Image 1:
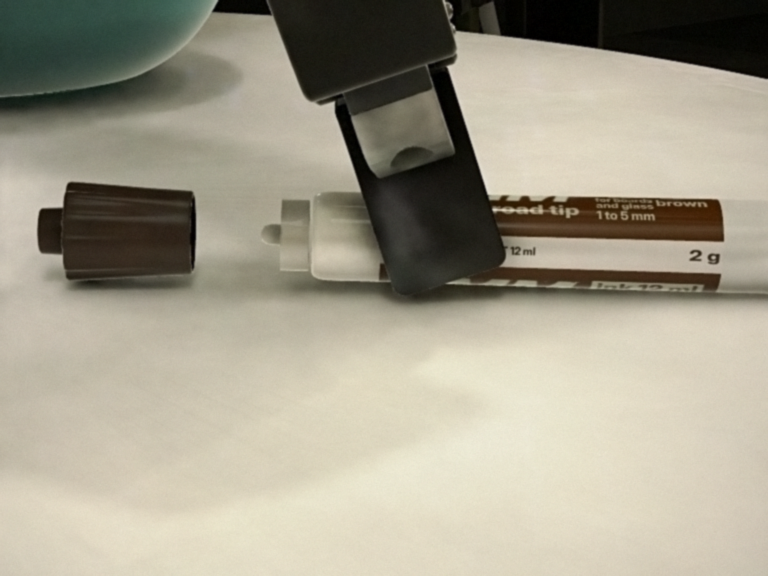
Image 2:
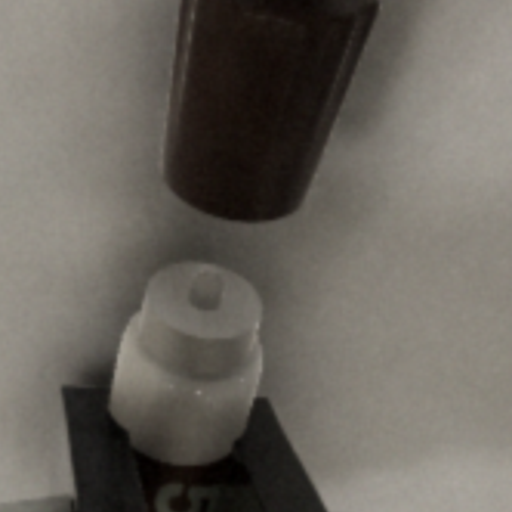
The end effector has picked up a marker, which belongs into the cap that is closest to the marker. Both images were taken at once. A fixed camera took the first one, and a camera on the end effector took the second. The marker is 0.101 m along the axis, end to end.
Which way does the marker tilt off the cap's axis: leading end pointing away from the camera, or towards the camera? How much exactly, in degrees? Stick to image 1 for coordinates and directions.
1° towards
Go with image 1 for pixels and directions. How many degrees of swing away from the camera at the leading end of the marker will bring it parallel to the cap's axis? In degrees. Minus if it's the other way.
1
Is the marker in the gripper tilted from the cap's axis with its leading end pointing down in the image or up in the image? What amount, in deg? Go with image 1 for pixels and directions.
1° up
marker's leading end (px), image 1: [260, 234]
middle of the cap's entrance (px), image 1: [193, 233]
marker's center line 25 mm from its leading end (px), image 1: [392, 237]
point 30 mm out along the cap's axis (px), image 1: [351, 235]
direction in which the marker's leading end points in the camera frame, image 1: [-1.00, -0.02, -0.03]
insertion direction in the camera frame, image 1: [-1.00, -0.01, -0.02]
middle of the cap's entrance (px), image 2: [233, 178]
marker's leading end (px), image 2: [210, 272]
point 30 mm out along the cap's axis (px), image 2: [182, 385]
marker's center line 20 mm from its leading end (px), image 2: [180, 399]
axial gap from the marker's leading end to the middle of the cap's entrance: 12.7 mm
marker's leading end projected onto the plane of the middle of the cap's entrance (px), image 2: [233, 178]
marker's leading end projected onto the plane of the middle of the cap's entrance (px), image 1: [193, 233]
